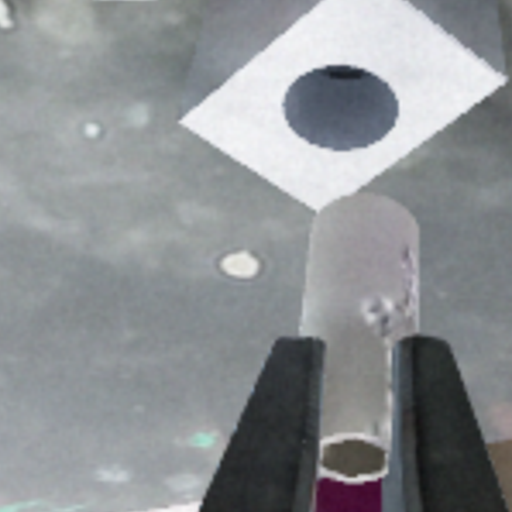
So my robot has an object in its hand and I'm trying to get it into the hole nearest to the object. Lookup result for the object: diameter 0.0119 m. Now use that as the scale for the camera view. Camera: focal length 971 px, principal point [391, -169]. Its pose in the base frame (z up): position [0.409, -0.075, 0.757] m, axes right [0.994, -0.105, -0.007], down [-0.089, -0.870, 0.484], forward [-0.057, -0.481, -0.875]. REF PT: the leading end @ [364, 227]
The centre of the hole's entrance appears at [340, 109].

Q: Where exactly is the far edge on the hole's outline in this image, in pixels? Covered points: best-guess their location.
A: [338, 151]

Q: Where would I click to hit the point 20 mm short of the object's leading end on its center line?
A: [356, 403]

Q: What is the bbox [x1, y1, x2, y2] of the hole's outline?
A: [281, 64, 399, 150]

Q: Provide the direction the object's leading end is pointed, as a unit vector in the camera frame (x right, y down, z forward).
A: [0.02, -0.48, 0.88]

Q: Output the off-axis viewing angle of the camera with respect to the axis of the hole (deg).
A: 45°

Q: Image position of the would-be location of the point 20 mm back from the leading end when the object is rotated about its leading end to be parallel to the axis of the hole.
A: [358, 404]

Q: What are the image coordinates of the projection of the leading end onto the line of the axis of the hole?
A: [333, 213]

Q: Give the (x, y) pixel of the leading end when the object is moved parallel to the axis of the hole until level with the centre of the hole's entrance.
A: [368, 121]

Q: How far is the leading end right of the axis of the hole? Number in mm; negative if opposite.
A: 3.7

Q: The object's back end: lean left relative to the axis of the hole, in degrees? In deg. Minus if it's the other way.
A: 1

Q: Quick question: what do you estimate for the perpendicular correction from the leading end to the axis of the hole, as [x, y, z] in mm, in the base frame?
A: [-3.3, 2.5, 0.0]

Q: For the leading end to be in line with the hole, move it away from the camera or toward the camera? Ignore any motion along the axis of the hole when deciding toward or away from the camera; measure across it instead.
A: toward

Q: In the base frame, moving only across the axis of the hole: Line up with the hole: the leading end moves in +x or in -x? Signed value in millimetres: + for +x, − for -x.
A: -3.3

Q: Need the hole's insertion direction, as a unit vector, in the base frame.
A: [0.00, 0.00, -1.00]
